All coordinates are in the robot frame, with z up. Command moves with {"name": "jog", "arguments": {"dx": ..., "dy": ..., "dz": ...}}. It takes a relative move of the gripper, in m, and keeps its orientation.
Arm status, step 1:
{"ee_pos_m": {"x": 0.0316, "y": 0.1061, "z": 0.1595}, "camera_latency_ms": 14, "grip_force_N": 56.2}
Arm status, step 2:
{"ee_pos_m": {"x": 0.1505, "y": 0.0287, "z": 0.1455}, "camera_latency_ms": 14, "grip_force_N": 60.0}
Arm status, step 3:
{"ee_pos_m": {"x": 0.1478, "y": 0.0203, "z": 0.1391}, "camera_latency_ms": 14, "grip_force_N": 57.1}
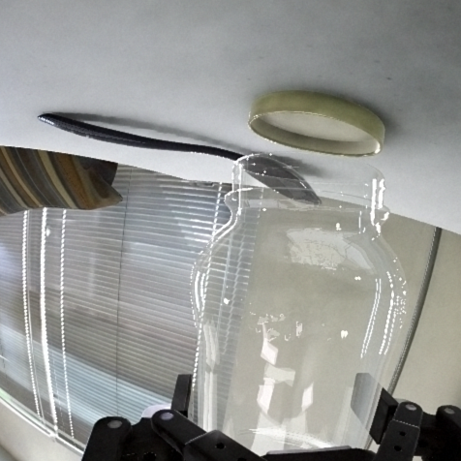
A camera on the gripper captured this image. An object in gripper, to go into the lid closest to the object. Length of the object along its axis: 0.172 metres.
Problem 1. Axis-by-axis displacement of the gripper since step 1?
{"x": 0.1162, "y": -0.0858, "z": -0.0204}
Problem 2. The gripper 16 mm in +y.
{"name": "jog", "arguments": {"dx": 0.0000, "dy": 0.0160, "dz": 0.0000}}
